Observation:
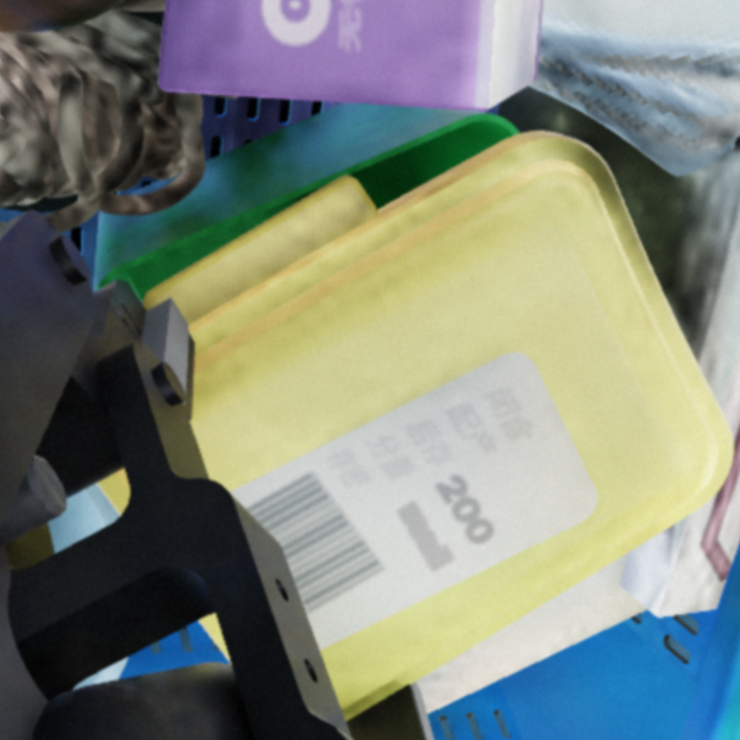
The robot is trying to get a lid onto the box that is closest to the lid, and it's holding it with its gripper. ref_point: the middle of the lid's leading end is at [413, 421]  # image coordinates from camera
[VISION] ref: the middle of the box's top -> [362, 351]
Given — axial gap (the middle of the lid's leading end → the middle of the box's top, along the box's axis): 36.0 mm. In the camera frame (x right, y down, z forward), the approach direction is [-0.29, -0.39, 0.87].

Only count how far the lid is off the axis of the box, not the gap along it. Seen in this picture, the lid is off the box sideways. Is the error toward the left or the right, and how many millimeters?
Toward the left, 0.9 mm

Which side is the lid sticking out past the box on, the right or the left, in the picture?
left
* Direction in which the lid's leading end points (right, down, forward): [-0.25, -0.34, 0.91]
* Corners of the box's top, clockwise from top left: [70, 285], [512, 95], [602, 406], [227, 583]

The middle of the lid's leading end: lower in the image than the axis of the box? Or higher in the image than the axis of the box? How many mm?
0.9 mm higher

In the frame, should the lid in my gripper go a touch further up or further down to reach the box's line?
down
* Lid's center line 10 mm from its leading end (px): [430, 442]
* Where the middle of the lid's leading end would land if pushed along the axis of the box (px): [357, 347]

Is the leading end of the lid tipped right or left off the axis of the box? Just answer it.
Right

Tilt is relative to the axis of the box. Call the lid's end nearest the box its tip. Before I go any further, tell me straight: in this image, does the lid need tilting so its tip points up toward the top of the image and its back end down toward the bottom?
Yes
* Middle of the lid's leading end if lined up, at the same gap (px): [419, 425]
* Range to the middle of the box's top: 21.3 cm

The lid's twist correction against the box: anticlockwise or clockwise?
The twist correction is clockwise.

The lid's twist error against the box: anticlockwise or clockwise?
The twist error is anticlockwise.
